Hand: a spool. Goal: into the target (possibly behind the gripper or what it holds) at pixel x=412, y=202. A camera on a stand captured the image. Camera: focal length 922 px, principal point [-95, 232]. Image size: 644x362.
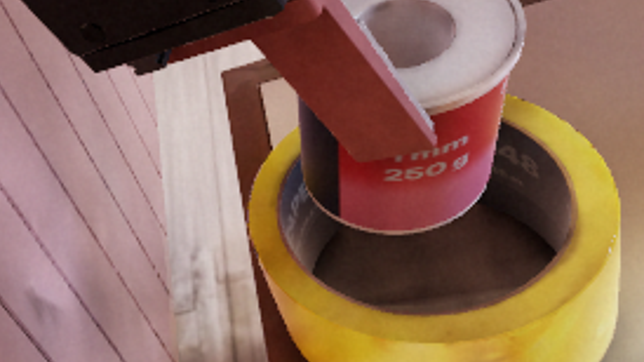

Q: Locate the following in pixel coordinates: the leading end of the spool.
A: [392, 165]
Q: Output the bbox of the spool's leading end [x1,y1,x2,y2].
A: [302, 101, 490, 234]
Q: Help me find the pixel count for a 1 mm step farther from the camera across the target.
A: 2.6
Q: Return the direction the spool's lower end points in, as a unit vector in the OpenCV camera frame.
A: [0.36, 0.55, 0.75]
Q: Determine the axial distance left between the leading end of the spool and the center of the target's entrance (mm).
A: 7.4 mm
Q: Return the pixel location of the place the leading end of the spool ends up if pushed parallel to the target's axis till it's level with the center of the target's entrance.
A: [395, 179]
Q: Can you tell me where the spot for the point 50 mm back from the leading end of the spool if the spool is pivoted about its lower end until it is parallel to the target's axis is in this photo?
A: [366, 51]
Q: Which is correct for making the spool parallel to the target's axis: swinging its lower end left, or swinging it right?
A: right
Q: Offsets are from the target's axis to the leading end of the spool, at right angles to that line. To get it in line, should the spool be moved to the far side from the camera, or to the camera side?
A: To the camera side, 10.3 mm.
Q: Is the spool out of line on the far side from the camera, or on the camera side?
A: On the far side from the camera, 10.3 mm.
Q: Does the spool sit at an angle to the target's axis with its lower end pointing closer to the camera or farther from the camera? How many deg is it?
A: farther, 4°
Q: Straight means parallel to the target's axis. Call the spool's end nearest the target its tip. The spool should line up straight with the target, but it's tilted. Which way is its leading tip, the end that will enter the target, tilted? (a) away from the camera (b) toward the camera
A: a
